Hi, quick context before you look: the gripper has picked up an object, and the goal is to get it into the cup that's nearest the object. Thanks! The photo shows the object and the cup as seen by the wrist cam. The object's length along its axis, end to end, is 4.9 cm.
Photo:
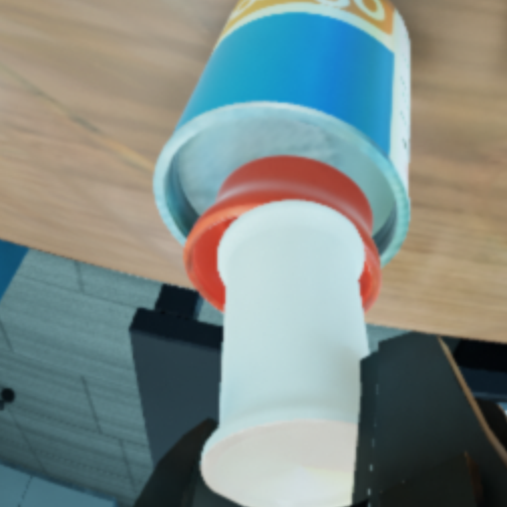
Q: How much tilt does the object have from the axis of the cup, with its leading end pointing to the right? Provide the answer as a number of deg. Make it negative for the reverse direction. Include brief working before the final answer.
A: Leading end at (290, 256)
30 mm back along its center line: (296, 375)
If it were straight, that would be at (262, 386)
The difference has a component of 29.9 px to the right
At about 5.97 px/mm, that's 29.9 / 5.97 = 5.0 mm
Its rear end leans asin(5.0 / 30) = 10° that way, so its leading end points to the left
Answer: -10

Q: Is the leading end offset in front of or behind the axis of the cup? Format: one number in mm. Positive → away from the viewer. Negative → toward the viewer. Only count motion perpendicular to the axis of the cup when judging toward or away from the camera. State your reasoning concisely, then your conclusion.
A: Leading end at (290, 256), cup at (280, 279)
Gap along the axis ≈ 10.2 mm
Pushed straight in, it lands at (298, 220)
Its miss has a component of 61.3 px toward the viewer
Scale that way ≈ 2.87 px/mm
Offset = 61.3 / 2.87 = 21.4 mm
Answer: -21.4

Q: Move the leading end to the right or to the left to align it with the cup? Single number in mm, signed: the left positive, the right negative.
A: +1.2

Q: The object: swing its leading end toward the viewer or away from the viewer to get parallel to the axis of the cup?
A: Toward
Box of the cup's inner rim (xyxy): [191, 215, 371, 330]
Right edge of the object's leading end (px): (361, 263)
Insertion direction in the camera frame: [0.17, -0.58, 0.80]
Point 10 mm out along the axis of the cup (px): (272, 313)
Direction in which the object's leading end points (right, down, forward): [-0.02, -0.47, 0.88]
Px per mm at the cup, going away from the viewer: 2.6
